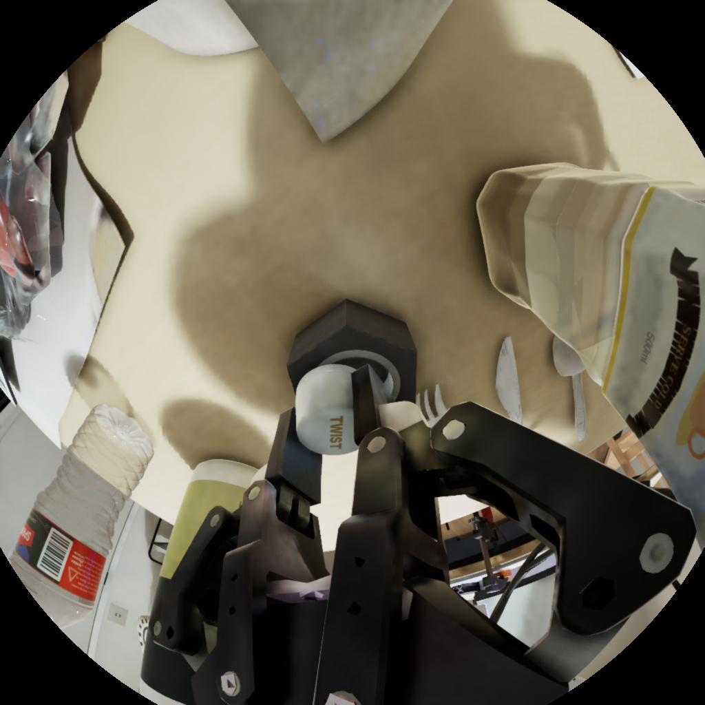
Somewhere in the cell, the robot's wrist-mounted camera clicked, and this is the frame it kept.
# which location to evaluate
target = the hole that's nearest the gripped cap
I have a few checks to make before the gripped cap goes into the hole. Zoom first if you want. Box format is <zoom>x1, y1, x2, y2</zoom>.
<zoom>240, 300, 440, 500</zoom>
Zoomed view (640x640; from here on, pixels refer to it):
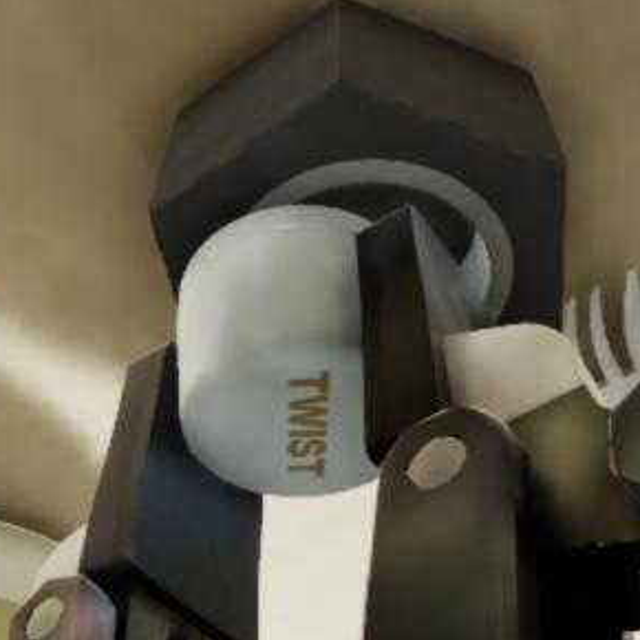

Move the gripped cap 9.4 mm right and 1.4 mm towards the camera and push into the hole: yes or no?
No. Swing the gripped cap's tail end 5° left, pivoting on its leading end. Then make that move, and guide it straight in.
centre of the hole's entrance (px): [368, 285]
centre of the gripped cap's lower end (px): [297, 302]
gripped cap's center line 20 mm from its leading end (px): [306, 418]
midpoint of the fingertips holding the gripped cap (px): [309, 335]
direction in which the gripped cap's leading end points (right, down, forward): [-0.10, -0.56, 0.83]
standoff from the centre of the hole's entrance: 2.0 mm
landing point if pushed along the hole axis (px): [298, 292]
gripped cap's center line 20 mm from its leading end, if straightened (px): [290, 417]
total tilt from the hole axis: 5°
